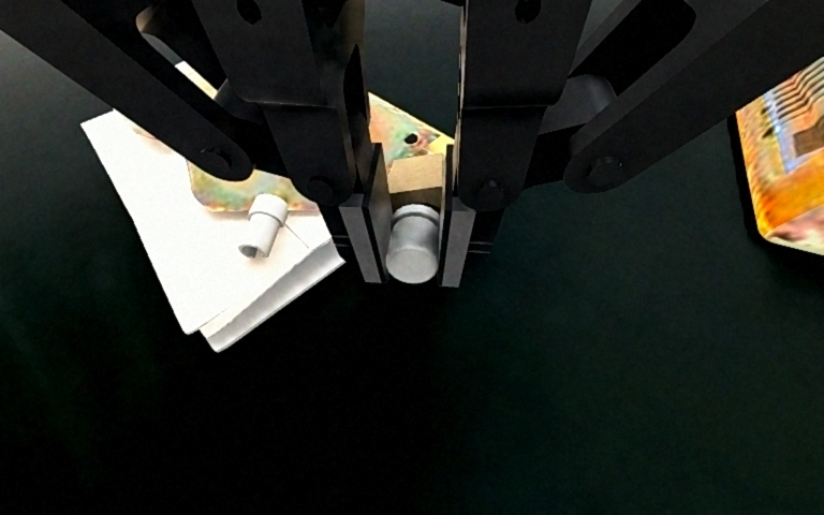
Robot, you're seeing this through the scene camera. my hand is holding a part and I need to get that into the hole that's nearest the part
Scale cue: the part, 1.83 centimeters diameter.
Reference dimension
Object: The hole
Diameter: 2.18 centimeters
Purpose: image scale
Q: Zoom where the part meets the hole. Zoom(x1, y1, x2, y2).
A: zoom(350, 130, 480, 260)
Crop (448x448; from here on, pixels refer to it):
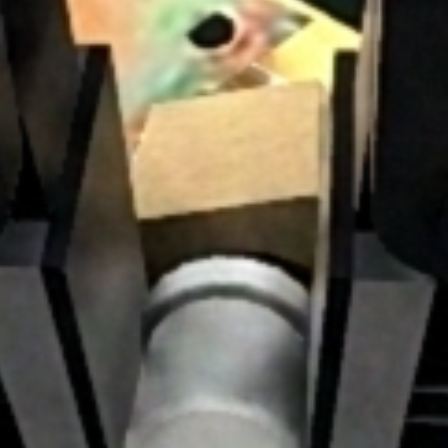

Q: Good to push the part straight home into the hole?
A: Not yet. Shift the part 1.7 mm right and 3.0 mm to the far side. Then slide it straight in.
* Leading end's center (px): [230, 337]
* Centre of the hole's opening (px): [246, 347]
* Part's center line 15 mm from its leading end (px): [217, 440]
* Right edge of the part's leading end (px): [326, 347]
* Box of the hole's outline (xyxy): [137, 251, 357, 431]
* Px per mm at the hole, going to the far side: 8.2
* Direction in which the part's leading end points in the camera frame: [0.09, -0.66, 0.75]
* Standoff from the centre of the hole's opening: 2.9 mm
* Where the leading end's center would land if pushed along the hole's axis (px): [232, 320]
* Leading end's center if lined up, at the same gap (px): [245, 364]
